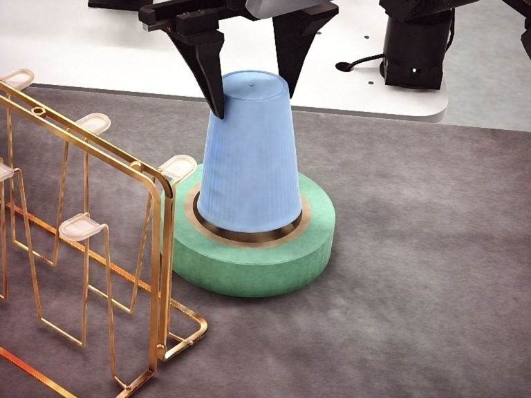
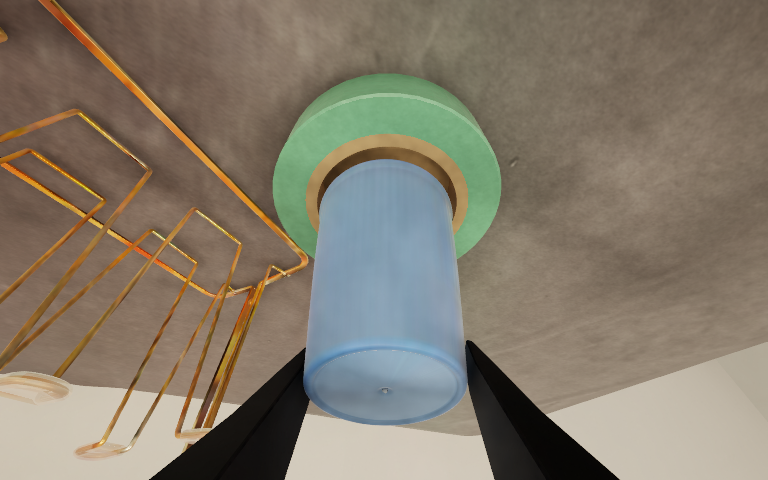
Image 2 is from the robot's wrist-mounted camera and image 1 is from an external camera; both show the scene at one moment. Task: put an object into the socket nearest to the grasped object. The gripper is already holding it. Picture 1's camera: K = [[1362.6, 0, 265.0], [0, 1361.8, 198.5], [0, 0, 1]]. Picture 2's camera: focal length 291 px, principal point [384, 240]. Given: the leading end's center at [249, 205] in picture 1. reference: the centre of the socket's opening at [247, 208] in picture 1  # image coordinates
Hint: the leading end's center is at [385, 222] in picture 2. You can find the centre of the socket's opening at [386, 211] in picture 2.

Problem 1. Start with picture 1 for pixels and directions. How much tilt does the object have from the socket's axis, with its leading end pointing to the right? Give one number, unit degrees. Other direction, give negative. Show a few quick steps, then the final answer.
Leading end at [249, 205]
50 mm back along its center line: [250, 150]
If it were straight, that would be at [254, 154]
The difference has a component of 4.8 px to the left
At about 1.28 px/mm, that's 4.8 / 1.28 = 3.8 mm
Its rear end leans asin(3.8 / 50) = 4° that way, so its leading end points to the right
Final answer: 4
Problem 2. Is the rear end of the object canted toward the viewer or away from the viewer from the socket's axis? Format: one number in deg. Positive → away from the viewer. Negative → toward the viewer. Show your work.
Leading end at [249, 205]
50 mm back along its center line: [250, 150]
If it were straight, that would be at [254, 154]
The difference has a component of 3.9 px away from the viewer
At about 0.72 px/mm, that's 3.9 / 0.72 = 5.4 mm
Its rear end leans asin(5.4 / 50) = 6° that way, so its leading end points toward the viewer
Final answer: 6
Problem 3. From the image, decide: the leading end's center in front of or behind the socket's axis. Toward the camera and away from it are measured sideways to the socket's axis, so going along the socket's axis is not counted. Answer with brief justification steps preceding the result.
Picture 1: leading end at [249, 205], socket at [247, 208]
Picture 2: leading end at [385, 222], socket at [386, 211]
Let g be the gap along the axis, d the offset away from picture 1's camera, and s the offset to the right in picture 1
s ≈ 1.3 mm
In picture 1 it looks 2.4 mm out along the axis: 0.8 g + 0.6 d = 2.4
In picture 2 it looks 6.8 mm out along the axis: 0.62 g - 0.67 d + 0.4 s = 6.8
Solving: g = 5.9 mm, d = -3.9 mm
Final answer: In front
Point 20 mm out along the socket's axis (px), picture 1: [249, 188]
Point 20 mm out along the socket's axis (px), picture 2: [387, 232]
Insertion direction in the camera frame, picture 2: [-0.01, -0.70, 0.72]
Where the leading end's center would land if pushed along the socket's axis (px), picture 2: [385, 216]
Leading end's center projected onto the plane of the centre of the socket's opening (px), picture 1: [248, 211]
